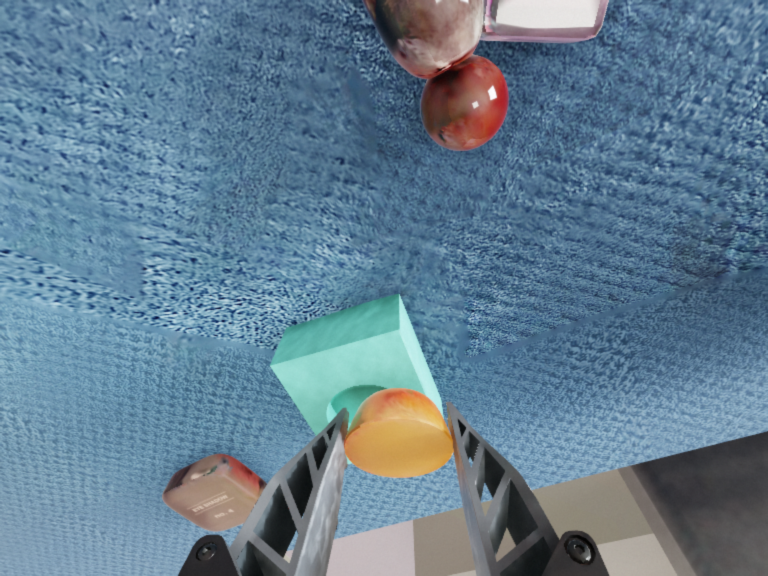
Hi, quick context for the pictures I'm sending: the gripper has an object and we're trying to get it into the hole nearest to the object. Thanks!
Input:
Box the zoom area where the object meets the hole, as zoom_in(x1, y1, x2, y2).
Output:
zoom_in(260, 250, 520, 510)
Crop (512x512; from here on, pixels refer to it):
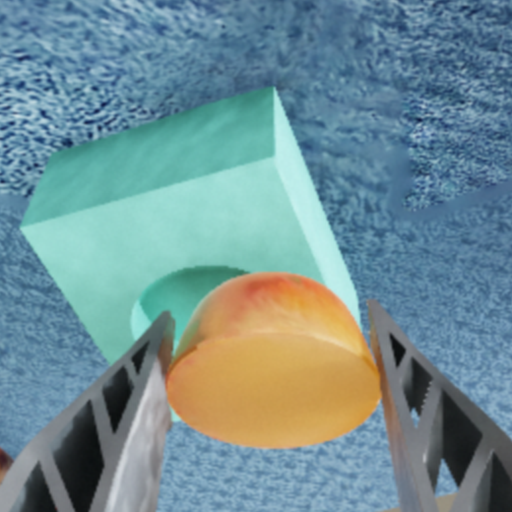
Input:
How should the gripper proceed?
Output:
Swing the object's rear end 7° to the near side, pivoting on its leading end. Move the object 12.3 mm left and 18.7 mm to the far side. Then slide it straight in.
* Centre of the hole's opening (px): [214, 327]
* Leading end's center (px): [271, 317]
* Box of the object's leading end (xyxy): [195, 267, 349, 361]
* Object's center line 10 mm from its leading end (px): [272, 362]
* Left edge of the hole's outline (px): [131, 324]
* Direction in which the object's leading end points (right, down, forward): [0.02, -0.60, 0.80]
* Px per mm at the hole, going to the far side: 3.1
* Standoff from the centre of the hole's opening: 13.5 mm
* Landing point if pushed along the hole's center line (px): [271, 269]
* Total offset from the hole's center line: 22.4 mm
